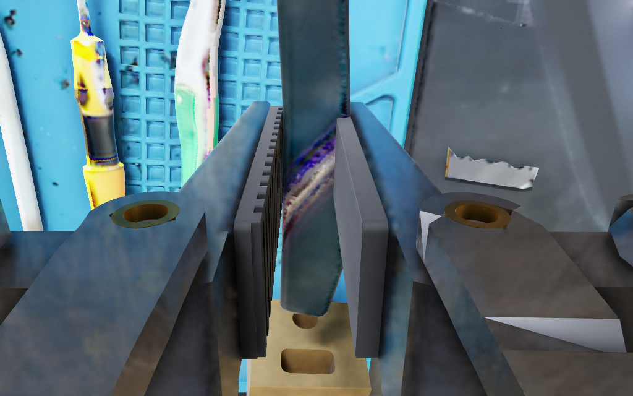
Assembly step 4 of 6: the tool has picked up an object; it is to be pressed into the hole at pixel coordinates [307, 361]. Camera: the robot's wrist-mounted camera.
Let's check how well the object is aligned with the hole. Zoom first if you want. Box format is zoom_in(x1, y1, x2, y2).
zoom_in(80, 76, 400, 396)
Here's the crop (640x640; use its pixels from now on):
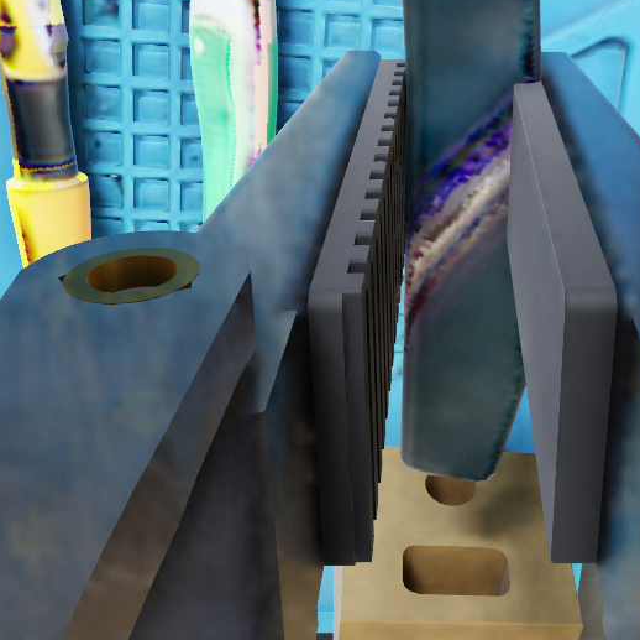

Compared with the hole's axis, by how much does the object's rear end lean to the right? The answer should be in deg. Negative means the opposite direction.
-8

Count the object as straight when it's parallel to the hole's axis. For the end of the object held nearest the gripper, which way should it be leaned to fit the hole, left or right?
right

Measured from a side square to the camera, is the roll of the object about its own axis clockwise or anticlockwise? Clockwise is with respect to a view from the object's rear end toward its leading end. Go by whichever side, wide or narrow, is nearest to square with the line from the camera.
clockwise

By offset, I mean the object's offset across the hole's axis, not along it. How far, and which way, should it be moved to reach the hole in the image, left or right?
2.9 mm right

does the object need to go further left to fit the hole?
no

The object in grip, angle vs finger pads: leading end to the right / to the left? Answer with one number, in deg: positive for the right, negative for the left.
1

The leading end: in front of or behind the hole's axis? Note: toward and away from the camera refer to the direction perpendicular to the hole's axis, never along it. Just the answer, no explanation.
in front

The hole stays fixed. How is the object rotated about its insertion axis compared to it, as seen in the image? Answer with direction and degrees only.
clockwise 5 degrees

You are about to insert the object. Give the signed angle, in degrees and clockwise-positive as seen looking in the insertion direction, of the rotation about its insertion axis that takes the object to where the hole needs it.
-5°

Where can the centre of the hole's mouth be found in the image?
(456, 570)

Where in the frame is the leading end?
(459, 465)

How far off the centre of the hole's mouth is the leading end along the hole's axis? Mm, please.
33.3 mm

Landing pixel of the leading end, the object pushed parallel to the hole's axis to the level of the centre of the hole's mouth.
(433, 595)

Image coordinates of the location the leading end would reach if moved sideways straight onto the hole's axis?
(484, 440)

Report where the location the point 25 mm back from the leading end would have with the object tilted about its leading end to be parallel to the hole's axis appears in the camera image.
(484, 342)
